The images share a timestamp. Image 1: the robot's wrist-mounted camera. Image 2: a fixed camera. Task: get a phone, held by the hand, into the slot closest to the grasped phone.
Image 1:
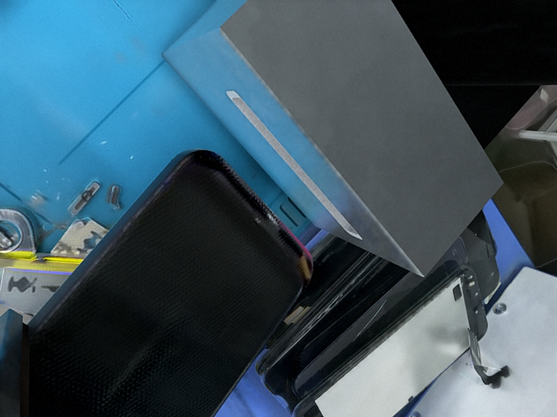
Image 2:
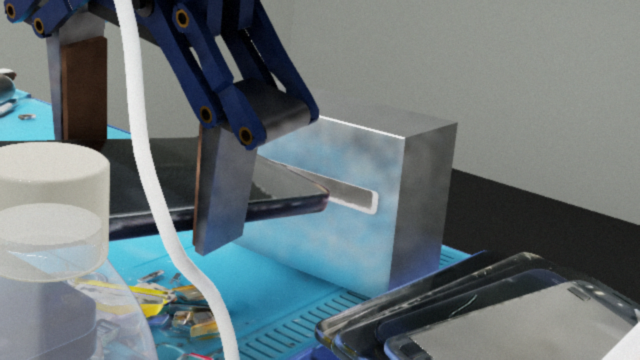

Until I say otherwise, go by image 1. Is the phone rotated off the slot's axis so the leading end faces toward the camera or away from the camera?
away
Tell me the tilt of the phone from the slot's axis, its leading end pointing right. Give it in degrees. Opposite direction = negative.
-5
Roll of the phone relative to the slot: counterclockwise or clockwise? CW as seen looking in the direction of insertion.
clockwise
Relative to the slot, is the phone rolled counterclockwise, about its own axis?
no
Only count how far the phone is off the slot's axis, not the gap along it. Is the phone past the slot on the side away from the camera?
No
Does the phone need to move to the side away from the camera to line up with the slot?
Yes
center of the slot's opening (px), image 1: (298, 170)
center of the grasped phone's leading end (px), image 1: (264, 206)
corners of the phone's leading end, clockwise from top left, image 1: (204, 146), (217, 148), (315, 257), (301, 252)
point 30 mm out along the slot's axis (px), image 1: (246, 226)
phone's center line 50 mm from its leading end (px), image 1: (176, 318)
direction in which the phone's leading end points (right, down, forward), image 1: [0.59, -0.76, 0.28]
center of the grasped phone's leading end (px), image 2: (277, 172)
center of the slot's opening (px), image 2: (309, 182)
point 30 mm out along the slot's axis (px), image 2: (270, 195)
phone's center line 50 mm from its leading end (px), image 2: (207, 177)
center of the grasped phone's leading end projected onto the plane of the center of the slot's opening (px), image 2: (304, 165)
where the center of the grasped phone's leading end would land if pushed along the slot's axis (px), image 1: (301, 166)
